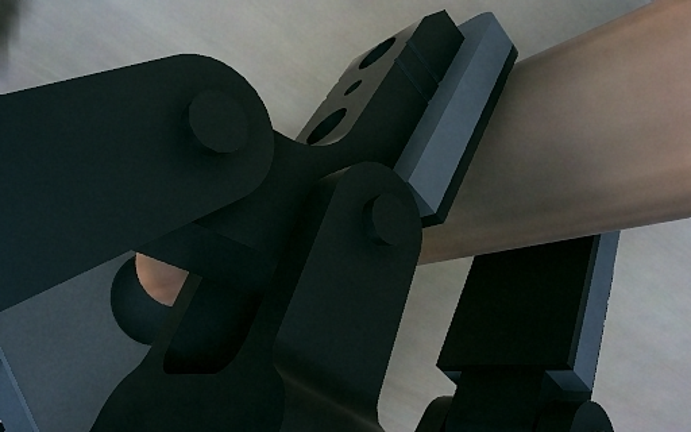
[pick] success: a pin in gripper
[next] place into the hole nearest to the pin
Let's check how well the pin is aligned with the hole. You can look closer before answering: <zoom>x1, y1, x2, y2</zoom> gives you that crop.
<zoom>0, 120, 290, 410</zoom>
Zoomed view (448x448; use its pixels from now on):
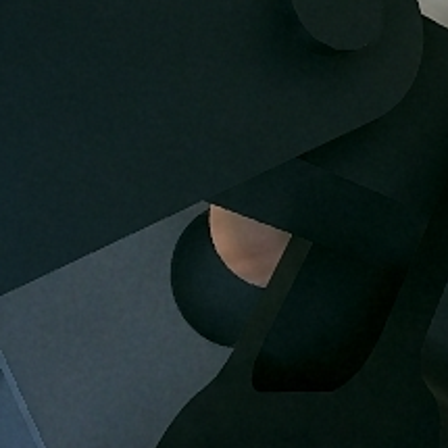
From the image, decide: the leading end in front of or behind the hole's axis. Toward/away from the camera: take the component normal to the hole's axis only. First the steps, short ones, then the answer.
Leading end at (272, 222), hole at (242, 273)
Gap along the axis ≈ 14.1 mm
Pushed straight in, it lands at (238, 232)
Its miss has a component of 6.8 px away from the viewer
Scale that way ≈ 4.39 px/mm
Offset = 6.8 / 4.39 = 1.5 mm
Final answer: Behind
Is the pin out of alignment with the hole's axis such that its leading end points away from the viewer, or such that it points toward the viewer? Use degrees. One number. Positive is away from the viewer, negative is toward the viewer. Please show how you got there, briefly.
Leading end at (272, 222)
10 mm back along its center line: (294, 215)
If it were straight, that would be at (298, 213)
The difference has a component of 4.4 px toward the viewer
At about 4.51 px/mm, that's 4.4 / 4.51 = 1.0 mm
Its back end leans asin(1.0 / 10) = 6° that way, so its leading end points away from the viewer
Final answer: +6
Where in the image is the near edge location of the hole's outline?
(172, 294)
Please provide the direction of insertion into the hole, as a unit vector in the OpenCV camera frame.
[-0.71, 0.21, 0.67]
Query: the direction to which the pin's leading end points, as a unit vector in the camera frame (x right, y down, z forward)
[-0.64, 0.19, 0.74]
